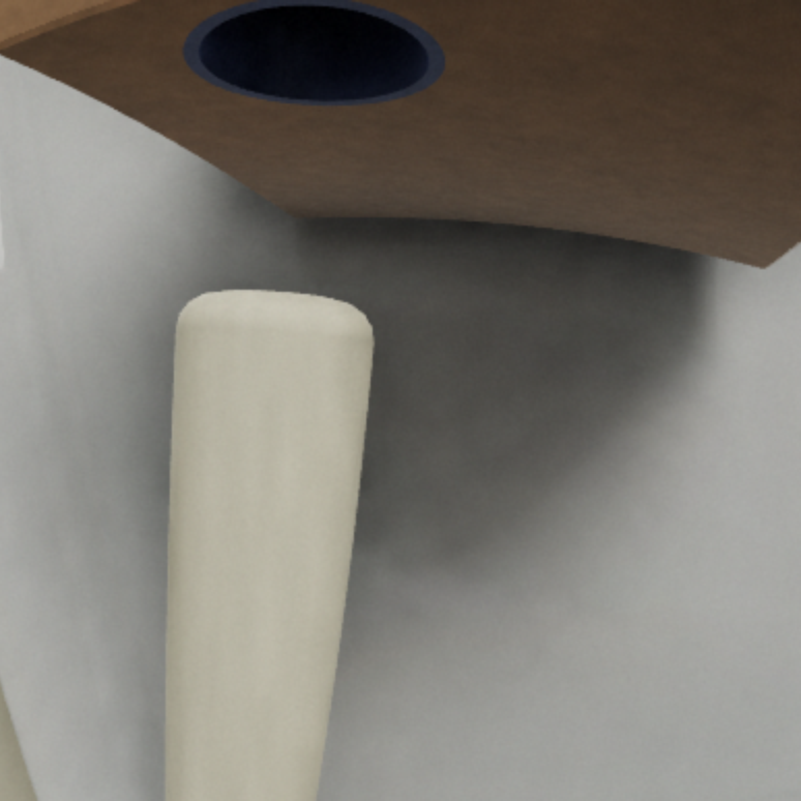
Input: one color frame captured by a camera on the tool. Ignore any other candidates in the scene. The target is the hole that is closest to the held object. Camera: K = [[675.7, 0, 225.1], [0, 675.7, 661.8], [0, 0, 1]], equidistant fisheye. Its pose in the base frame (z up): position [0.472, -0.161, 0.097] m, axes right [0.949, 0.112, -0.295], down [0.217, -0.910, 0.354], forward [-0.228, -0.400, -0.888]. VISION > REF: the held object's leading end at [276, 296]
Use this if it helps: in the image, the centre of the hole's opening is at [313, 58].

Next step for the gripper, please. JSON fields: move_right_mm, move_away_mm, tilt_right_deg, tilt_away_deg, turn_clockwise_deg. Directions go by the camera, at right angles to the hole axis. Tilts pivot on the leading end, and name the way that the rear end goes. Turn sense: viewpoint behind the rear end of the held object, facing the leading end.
{"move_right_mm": 1.9, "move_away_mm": -2.8, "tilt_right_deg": 1, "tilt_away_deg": -4, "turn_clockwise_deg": 0}
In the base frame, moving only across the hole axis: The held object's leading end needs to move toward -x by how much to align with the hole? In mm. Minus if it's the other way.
-2.4
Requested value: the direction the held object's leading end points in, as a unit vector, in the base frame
[-0.04, 1.00, 0.07]
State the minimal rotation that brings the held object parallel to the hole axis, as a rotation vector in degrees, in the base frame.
[-4, 0, 2]
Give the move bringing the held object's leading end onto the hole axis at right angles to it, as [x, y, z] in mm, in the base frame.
[2.4, 0.2, 2.4]
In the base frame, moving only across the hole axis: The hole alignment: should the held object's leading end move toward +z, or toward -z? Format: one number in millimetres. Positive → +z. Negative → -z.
2.4
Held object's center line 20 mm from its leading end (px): [259, 553]
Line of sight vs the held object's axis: 86 degrees
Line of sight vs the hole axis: 61 degrees
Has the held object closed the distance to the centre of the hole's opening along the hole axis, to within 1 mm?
No
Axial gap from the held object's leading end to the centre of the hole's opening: 18.7 mm
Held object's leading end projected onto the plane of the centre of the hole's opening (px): [287, 73]
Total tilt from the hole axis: 4 degrees
